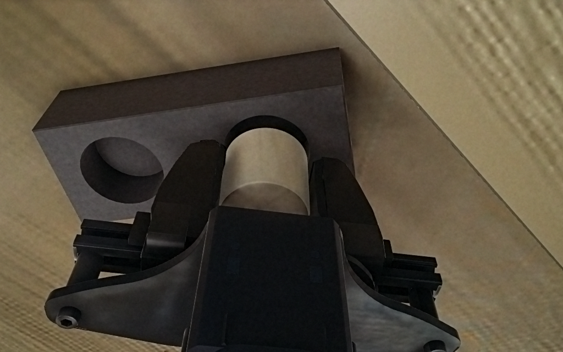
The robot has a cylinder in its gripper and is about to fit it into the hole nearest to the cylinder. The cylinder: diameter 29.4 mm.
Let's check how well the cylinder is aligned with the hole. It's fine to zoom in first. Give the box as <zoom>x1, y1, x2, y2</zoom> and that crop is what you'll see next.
<zoom>180, 90, 340, 250</zoom>
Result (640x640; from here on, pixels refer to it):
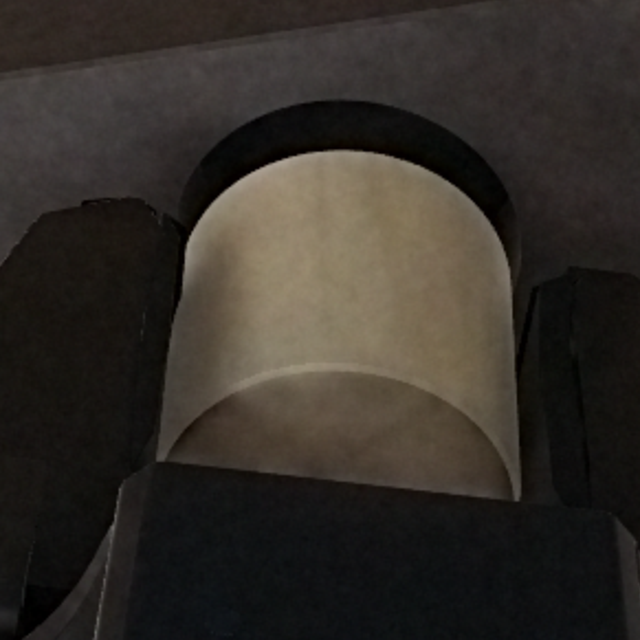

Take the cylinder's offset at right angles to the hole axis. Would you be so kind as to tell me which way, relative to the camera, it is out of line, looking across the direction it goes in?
Toward the camera

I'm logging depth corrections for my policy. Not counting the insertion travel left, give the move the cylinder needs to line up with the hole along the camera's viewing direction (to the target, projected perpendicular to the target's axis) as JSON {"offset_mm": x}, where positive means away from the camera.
{"offset_mm": 2}

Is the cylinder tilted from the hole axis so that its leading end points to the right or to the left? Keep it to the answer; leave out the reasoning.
Left

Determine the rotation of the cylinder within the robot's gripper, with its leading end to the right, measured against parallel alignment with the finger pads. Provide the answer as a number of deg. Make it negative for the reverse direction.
0
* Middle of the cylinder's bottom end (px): [345, 287]
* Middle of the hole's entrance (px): [347, 249]
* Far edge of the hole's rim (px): [333, 385]
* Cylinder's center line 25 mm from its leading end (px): [336, 471]
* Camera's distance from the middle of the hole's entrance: 20.5 cm
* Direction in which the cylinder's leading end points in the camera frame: [0.01, -0.61, 0.79]
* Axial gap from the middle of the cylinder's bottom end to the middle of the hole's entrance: 8 mm
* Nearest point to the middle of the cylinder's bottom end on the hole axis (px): [341, 302]
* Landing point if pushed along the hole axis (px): [351, 235]
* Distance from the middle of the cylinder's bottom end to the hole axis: 2 mm
